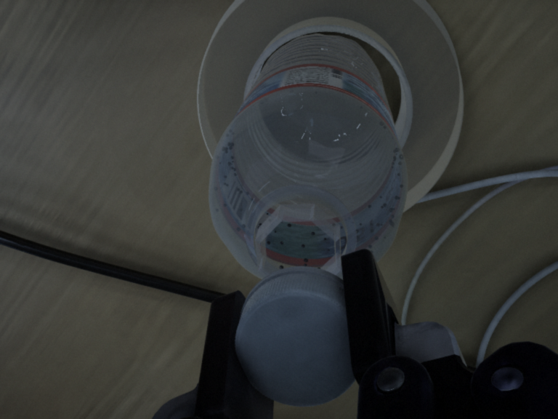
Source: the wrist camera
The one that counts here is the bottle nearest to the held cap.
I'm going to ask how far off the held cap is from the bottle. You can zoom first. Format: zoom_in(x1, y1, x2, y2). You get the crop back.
zoom_in(190, 149, 460, 419)
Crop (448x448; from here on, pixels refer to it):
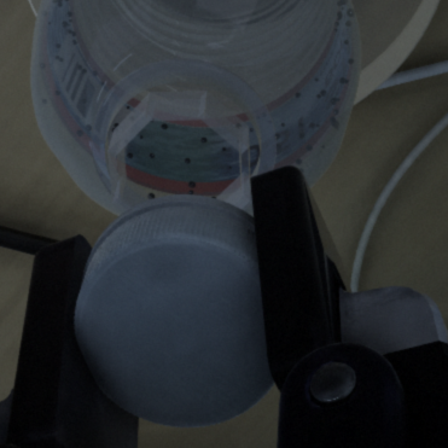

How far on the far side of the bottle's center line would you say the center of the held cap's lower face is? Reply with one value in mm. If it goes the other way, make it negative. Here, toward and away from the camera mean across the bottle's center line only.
4.3

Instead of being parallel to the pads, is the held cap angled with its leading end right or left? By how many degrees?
0°

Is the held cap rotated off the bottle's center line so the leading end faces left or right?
right

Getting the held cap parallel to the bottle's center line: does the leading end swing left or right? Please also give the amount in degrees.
3° left

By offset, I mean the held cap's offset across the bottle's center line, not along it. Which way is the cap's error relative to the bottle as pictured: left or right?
Right

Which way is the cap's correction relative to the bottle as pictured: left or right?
Left

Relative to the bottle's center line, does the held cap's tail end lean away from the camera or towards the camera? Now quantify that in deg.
6° towards

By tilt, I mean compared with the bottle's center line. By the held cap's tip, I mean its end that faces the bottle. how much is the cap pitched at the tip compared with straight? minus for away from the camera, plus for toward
-6°

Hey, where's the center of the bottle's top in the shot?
(179, 176)

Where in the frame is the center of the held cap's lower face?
(188, 292)

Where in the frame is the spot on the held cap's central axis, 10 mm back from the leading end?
(181, 327)

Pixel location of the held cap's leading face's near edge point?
(201, 194)

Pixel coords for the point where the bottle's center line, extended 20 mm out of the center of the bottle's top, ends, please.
(170, 240)

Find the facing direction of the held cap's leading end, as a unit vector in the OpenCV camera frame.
[0.13, -0.28, 0.95]

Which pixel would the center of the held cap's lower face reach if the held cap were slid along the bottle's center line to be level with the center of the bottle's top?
(197, 203)
